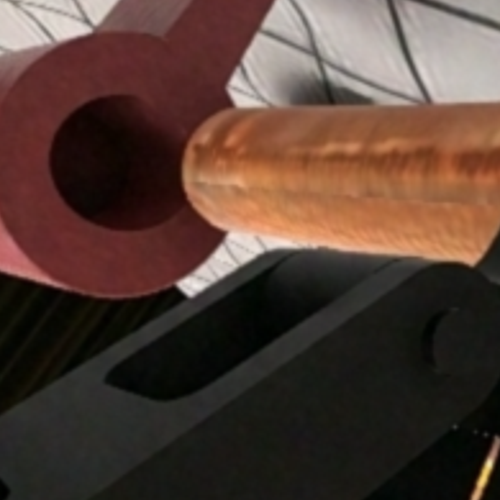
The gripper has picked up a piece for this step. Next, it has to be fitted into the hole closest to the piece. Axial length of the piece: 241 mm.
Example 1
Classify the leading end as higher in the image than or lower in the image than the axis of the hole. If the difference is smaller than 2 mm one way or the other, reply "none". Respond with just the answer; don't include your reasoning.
none
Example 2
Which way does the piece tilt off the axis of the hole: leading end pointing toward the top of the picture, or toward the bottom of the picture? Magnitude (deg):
1 deg up
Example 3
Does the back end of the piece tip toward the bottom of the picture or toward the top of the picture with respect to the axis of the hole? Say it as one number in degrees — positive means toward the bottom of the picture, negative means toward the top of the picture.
1
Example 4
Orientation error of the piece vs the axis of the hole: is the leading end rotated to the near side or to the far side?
Near side
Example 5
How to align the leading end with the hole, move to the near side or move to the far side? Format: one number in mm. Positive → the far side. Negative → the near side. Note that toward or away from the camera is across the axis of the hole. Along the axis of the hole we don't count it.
-19.2
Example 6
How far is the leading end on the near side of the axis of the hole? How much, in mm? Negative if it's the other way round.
-19.2
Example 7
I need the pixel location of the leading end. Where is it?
(242, 169)
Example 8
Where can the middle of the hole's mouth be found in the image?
(126, 163)
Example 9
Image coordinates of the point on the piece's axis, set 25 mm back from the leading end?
(309, 173)
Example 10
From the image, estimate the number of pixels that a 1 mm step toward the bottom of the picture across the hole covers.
5.4
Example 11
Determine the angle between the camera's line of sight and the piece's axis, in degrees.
27
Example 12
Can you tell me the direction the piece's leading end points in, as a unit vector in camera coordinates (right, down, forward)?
[-0.62, 0.00, 0.79]
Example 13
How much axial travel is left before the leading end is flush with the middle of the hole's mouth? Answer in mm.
8.3 mm
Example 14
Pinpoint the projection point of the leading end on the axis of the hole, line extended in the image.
(142, 164)
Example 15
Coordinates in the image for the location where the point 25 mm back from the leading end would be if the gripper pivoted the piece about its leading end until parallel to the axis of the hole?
(303, 171)
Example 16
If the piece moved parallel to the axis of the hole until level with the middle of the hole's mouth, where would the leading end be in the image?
(223, 169)
